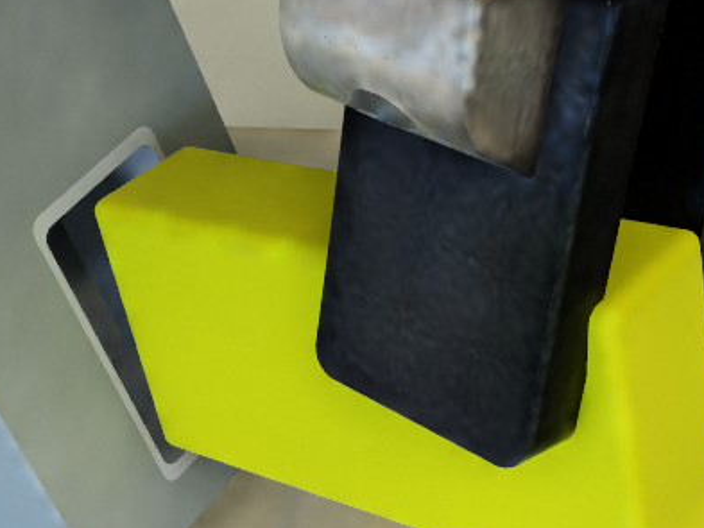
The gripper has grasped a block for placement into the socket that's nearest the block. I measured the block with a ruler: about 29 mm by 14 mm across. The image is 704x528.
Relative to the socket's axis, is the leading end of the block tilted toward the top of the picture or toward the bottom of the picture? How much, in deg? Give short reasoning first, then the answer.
Leading end at (173, 297)
50 mm back along its center line: (587, 402)
If it were straight, that would be at (590, 366)
The difference has a component of 36.6 px toward the bottom of the picture
At about 12.03 px/mm, that's 36.6 / 12.03 = 3.0 mm
Its rear end leans asin(3.0 / 50) = 3° that way, so its leading end points toward the top of the picture
Answer: 3 deg up
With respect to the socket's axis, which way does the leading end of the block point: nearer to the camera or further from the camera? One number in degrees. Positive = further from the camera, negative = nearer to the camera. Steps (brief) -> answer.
If it were straight, the block would be seen about 44° from end-on
It's seen about 45° from end-on
Its rear end leans 45 - 44 = 1° further from the camera, so its leading end points nearer to the camera
Answer: -1
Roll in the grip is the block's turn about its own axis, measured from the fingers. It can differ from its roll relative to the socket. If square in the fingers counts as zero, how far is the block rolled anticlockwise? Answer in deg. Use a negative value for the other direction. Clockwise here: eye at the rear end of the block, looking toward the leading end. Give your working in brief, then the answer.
Across its leading end, its midline runs from (136, 171) to (207, 412)
Square in the fingers, that would run from (164, 159) to (182, 426)
So it's rolled about 15° anticlockwise
Answer: 15
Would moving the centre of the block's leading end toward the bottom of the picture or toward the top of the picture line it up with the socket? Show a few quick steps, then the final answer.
Leading end at (173, 297), socket at (158, 308)
Gap along the axis ≈ 2.3 mm
Pushed straight in, it lands at (158, 294)
Its miss has a component of 13.9 px toward the top of the picture
Scale that way ≈ 9.59 px/mm
Offset = 13.9 / 9.59 = 1.4 mm
Answer: Down
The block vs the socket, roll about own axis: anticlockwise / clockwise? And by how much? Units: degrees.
9 deg clockwise
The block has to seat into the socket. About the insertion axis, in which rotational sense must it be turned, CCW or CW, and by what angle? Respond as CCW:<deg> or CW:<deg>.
CCW:9
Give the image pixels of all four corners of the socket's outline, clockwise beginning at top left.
(41, 234), (148, 138), (259, 372), (168, 470)
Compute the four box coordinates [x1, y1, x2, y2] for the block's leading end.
[85, 140, 250, 447]
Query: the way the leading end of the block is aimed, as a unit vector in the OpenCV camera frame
[-0.75, -0.20, 0.63]
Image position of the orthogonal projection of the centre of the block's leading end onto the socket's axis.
(174, 311)
